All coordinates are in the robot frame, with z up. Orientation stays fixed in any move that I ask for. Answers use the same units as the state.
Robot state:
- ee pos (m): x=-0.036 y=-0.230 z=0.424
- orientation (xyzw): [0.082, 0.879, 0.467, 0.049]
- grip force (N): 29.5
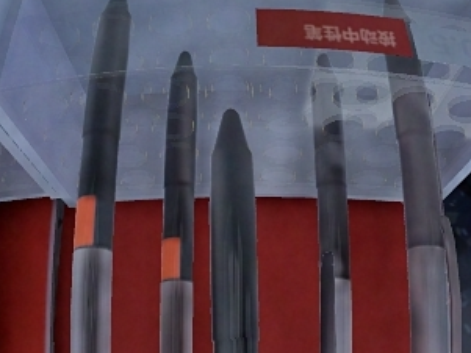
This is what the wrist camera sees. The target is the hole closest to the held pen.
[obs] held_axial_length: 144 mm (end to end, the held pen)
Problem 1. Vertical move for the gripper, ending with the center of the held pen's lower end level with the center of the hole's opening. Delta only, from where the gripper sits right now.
x=0.000 y=0.000 z=-0.010
